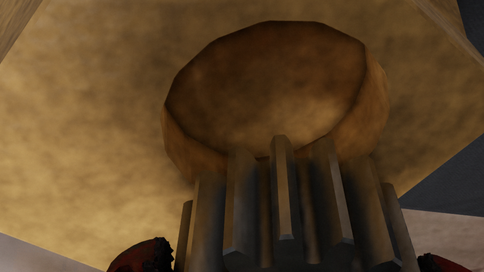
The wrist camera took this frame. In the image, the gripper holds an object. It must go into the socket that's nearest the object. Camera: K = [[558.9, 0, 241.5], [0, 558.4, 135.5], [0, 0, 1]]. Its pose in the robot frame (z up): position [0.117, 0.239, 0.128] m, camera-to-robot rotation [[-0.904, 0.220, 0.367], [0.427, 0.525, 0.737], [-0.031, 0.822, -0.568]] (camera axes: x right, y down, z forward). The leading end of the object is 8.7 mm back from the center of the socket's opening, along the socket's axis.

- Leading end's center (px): (289, 220)
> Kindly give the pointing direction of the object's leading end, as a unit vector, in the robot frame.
[0.16, 0.31, -0.94]
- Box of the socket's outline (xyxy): [160, 20, 389, 204]
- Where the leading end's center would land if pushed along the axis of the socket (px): (281, 189)
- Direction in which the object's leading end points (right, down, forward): [0.02, -0.58, 0.82]
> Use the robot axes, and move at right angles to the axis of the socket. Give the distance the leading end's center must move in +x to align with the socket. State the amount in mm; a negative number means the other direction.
-5.6
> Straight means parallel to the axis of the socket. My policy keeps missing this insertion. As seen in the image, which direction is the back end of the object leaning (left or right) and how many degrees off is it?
Left, 6.4 degrees
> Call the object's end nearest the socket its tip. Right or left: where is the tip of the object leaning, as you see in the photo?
right
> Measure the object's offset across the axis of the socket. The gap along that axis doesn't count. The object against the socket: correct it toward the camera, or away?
toward the camera
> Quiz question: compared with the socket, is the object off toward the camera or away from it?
Away from it
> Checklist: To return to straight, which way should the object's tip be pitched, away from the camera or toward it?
The tip should be pitched 5.9° toward the camera.
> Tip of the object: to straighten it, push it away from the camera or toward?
Toward
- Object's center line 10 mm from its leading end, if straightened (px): (299, 260)
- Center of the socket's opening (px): (276, 123)
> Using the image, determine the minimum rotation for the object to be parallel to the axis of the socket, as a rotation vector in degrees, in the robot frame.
[-7, -5, -3]
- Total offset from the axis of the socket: 17.9 mm
